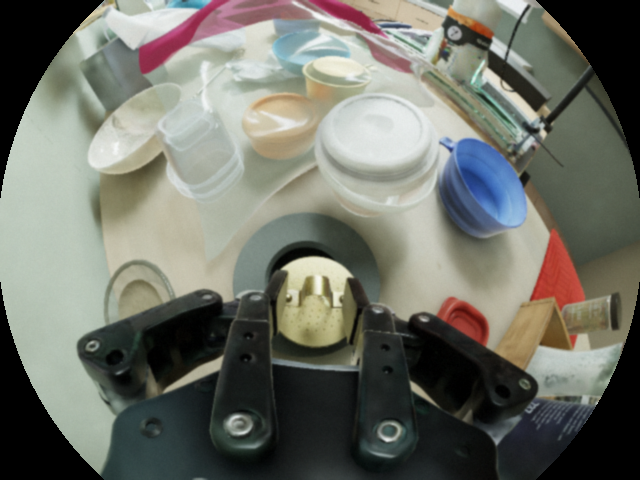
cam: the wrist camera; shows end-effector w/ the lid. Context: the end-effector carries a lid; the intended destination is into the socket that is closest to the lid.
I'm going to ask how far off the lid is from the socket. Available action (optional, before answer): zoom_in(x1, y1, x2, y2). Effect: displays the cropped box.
zoom_in(210, 210, 450, 450)
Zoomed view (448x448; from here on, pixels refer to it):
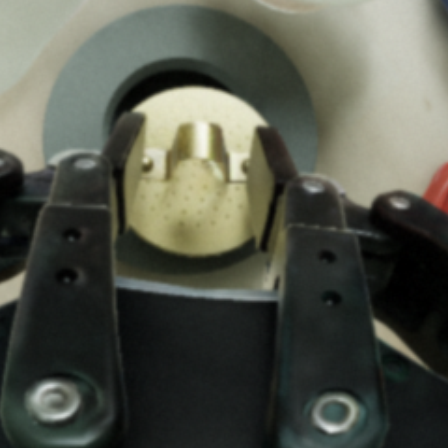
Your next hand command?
Tilt the lid's top 13° toward the bottom of the picture, pivoting on its leading end. Shift the lid 4.9 mm to the left and 14.6 mm toward the top of the picture. Then guide it straight in.
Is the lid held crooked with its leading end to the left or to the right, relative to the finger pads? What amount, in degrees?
0°
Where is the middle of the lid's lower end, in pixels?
(196, 169)
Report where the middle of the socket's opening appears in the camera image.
(180, 133)
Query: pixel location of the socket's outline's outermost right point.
(259, 133)
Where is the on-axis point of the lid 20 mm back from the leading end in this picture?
(200, 149)
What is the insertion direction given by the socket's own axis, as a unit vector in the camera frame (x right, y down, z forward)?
[-0.07, 0.33, 0.94]
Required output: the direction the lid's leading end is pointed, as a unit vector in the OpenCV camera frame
[-0.09, 0.53, 0.85]
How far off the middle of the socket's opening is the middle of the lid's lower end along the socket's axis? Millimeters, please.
Hard to tell when looking along the axis: roughly 5 to 22 mm. A side view would settle it.
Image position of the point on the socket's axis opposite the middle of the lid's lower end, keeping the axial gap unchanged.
(181, 125)
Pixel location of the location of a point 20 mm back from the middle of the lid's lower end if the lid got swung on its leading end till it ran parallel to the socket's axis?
(199, 164)
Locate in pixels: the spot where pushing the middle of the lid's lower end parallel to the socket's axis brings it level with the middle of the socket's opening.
(193, 172)
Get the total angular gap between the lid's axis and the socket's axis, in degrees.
13
